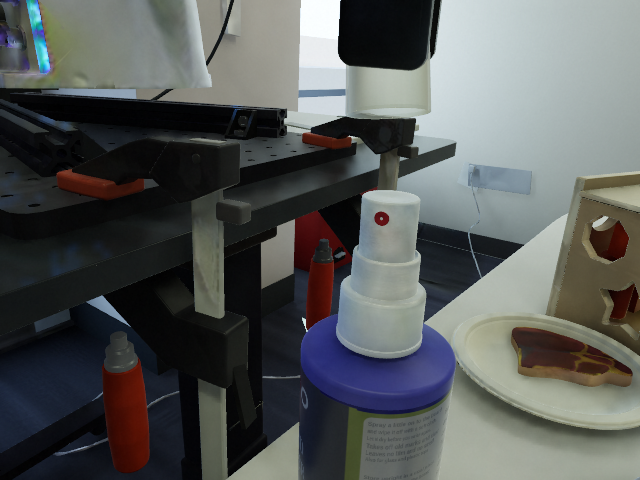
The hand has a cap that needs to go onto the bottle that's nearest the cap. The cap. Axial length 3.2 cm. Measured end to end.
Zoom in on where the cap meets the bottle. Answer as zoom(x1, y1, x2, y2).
zoom(320, 30, 510, 220)
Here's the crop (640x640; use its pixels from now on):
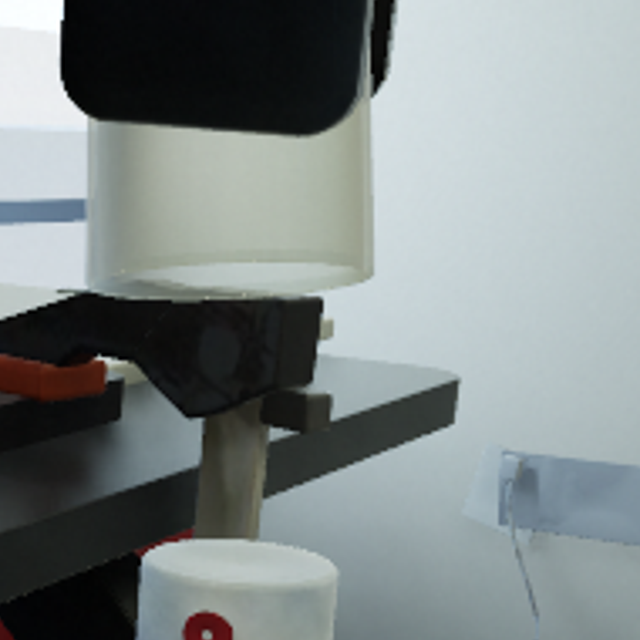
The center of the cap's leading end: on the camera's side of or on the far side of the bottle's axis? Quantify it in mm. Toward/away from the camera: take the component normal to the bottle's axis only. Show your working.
Lower end at (228, 279), bottle at (240, 559)
Gap along the axis ≈ 23.4 mm
Pushed straight on, it lands at (205, 545)
Its miss has a component of 11.0 px away from the camera
Scale that way ≈ 2.71 px/mm
Offset = 11.0 / 2.71 = 4.1 mm
Answer: far side, 4.1 mm
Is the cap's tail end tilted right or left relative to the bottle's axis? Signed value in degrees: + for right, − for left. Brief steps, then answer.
Lower end at (228, 279)
10 mm back along its center line: (227, 157)
If it were straight, that would be at (238, 156)
The difference has a component of 11.1 px left
At about 12.05 px/mm, that's 11.1 / 12.05 = 0.9 mm
Its tail end leans asin(0.9 / 10) = 5° that way, so its lower end points right
Answer: -5
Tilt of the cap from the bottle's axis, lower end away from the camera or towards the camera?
away
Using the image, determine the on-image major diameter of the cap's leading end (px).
289 px
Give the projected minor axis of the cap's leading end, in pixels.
37 px
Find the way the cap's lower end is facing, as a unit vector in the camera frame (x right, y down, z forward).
[0.06, 0.93, 0.37]
